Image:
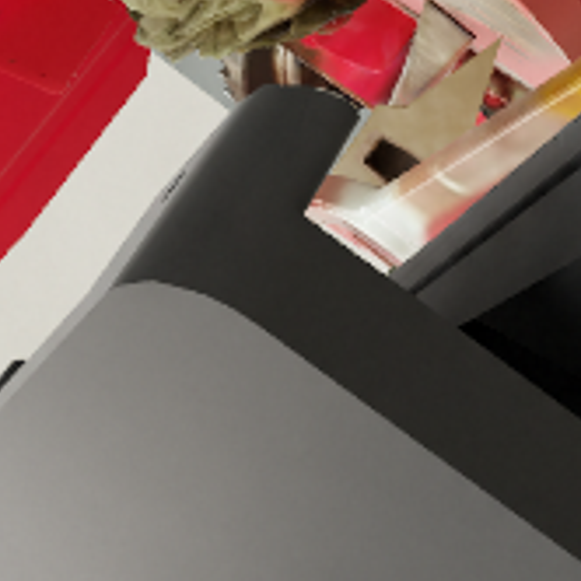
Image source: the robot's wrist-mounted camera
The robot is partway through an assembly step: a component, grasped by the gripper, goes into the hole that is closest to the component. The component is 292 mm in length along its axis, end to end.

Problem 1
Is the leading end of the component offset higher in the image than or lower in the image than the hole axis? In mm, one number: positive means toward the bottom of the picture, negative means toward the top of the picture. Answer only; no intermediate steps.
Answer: 11

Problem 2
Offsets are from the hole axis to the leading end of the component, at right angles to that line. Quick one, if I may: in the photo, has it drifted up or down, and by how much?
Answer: Down, 11 mm

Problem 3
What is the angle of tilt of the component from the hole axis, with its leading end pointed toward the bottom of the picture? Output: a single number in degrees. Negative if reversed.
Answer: 14.4

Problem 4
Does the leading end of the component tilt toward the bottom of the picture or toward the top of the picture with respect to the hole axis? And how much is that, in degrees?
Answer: 14.4° down

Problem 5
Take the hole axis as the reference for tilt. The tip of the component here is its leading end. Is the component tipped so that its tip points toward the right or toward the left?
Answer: Its tip points toward the left.

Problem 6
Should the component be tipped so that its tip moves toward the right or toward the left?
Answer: Its tip should move toward the right.

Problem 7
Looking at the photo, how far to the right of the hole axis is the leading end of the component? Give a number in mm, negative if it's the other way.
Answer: -5
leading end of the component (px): (346,253)
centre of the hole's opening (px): (409,176)
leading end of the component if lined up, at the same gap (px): (371,200)
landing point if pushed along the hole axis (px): (396,204)
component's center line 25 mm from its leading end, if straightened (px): (336,262)
